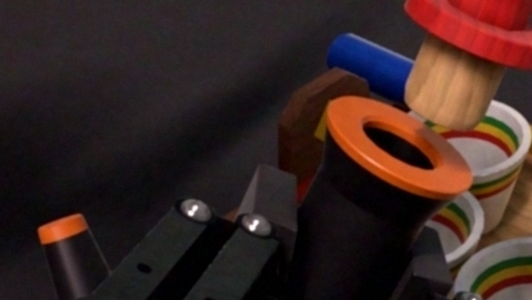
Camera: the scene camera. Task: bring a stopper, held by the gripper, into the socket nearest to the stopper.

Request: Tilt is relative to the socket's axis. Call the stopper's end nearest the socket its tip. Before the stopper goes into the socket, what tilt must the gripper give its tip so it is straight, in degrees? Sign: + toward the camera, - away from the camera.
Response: -2°

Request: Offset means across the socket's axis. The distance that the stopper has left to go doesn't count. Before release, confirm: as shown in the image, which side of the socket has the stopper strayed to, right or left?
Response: Right

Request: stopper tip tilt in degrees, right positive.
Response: 6

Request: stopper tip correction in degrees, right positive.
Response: -6

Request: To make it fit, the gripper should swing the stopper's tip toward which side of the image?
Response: Left

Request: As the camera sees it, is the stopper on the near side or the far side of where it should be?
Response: the near side

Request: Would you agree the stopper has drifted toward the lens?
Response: Yes
